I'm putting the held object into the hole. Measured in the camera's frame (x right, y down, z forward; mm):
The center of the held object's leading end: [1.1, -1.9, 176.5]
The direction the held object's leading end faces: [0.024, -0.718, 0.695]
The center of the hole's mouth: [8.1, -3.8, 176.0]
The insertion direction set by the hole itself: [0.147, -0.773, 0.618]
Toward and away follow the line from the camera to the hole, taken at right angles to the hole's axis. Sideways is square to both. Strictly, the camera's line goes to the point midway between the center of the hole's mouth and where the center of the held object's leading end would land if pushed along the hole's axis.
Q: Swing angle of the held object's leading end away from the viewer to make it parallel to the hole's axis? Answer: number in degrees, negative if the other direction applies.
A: -6
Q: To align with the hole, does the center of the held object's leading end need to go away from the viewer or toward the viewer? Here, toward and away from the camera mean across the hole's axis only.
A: toward
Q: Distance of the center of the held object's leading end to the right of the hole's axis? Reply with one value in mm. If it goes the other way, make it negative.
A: -6.6
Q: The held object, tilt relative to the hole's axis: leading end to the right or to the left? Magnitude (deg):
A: 7° left
